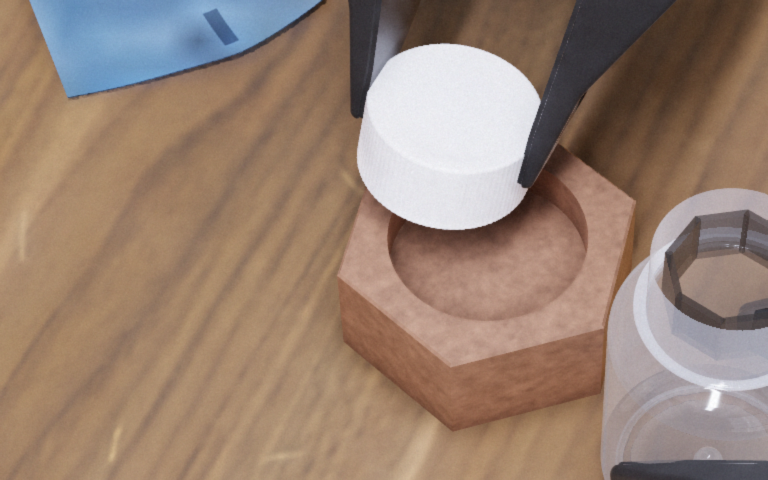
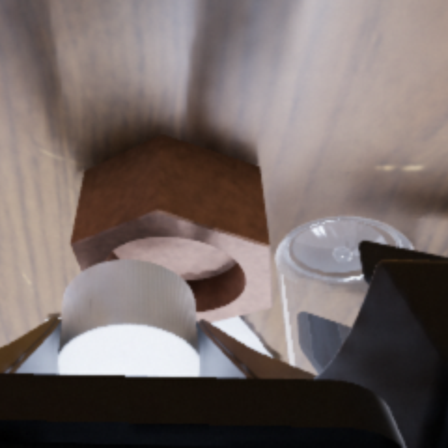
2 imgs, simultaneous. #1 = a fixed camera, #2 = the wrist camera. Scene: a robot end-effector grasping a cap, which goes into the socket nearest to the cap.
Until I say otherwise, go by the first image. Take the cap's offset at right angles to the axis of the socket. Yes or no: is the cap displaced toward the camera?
No
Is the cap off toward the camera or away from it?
away
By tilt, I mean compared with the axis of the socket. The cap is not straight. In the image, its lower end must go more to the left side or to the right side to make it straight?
right
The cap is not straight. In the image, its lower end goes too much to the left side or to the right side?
left
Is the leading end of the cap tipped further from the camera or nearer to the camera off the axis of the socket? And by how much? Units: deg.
nearer, 7 degrees
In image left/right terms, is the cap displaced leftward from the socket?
Yes
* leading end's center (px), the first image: [443, 164]
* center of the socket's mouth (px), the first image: [487, 236]
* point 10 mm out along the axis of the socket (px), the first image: [487, 209]
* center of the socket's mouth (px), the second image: [173, 277]
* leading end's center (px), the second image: [128, 305]
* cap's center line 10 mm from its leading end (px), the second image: [128, 340]
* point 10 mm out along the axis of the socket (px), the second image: [172, 312]
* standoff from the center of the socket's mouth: 12.2 mm
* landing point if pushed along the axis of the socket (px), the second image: [132, 263]
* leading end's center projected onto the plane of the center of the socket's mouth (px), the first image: [445, 197]
